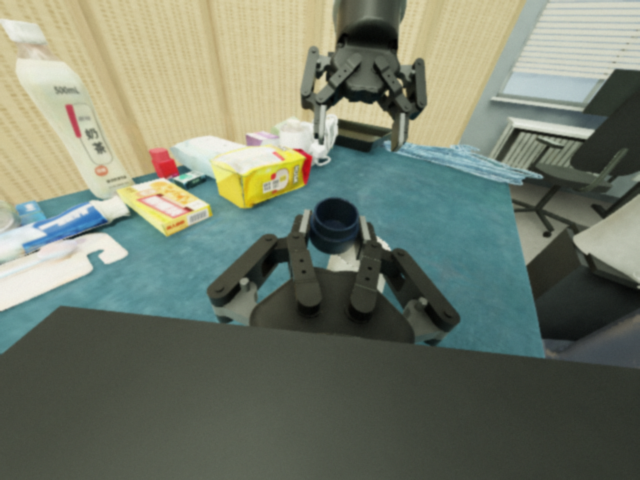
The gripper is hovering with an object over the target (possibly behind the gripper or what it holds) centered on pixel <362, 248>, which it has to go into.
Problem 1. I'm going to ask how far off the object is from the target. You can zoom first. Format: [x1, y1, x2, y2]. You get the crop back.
[230, 160, 430, 360]
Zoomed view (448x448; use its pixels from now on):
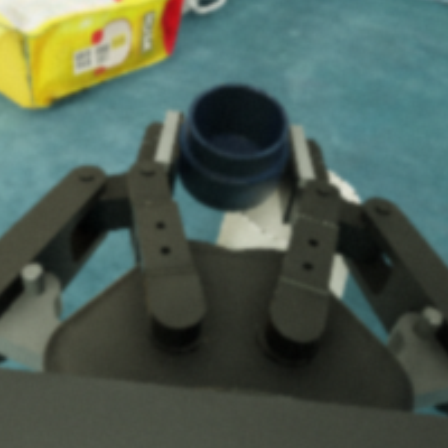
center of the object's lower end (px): (228, 170)
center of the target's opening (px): (297, 198)
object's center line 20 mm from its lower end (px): (234, 138)
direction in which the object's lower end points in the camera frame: [-0.07, 0.58, 0.81]
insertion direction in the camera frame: [-0.09, 0.77, 0.64]
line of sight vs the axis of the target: 50°
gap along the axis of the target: 0.9 cm
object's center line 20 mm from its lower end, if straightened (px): (234, 129)
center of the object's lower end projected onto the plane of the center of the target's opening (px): (225, 187)
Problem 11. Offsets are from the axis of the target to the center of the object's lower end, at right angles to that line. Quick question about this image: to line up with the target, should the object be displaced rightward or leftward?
It should be displaced rightward.
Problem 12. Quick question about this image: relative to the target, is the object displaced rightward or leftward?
It's displaced leftward.
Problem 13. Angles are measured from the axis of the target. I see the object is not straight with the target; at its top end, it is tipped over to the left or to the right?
It is tipped to the right.
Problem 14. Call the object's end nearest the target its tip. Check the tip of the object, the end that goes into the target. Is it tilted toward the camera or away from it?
Away from it
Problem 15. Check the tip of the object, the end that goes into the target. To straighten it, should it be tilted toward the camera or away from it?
Toward the camera
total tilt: 15°
